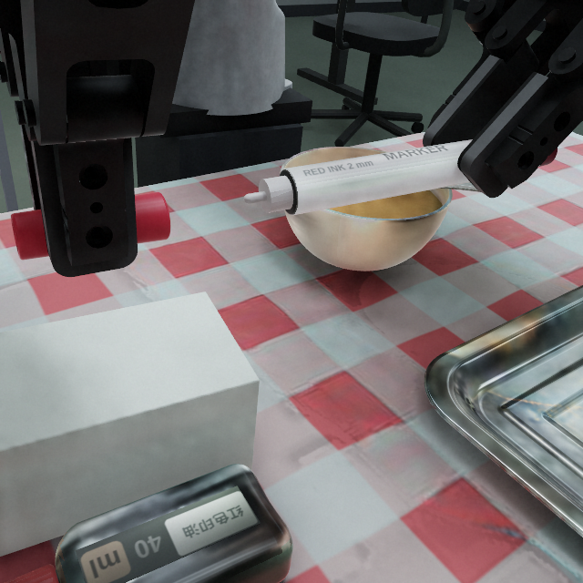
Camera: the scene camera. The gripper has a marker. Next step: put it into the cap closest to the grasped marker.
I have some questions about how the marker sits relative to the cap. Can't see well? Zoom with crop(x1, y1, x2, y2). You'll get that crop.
crop(110, 60, 400, 350)
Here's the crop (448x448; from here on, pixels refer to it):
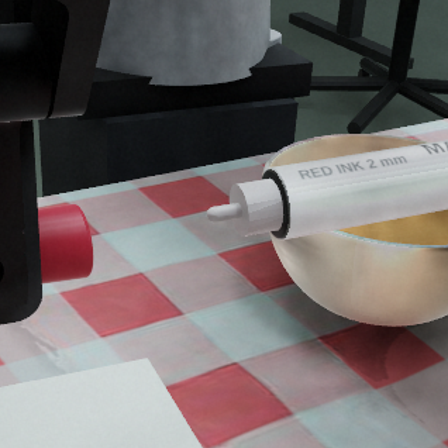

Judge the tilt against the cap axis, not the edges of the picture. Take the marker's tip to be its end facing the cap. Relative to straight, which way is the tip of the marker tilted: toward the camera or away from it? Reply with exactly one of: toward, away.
away

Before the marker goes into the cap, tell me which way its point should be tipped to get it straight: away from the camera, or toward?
Toward

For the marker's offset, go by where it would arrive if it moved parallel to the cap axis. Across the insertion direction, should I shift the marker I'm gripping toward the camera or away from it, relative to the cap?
I should shift it away from the camera.

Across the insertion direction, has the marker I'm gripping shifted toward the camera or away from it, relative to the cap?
It has shifted toward the camera.

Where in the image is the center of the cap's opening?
[82, 240]

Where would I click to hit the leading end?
[206, 216]

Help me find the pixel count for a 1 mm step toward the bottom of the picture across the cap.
5.3

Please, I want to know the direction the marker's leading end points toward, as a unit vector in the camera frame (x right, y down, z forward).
[-0.91, 0.21, -0.35]

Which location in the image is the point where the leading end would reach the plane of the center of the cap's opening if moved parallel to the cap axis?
[86, 233]
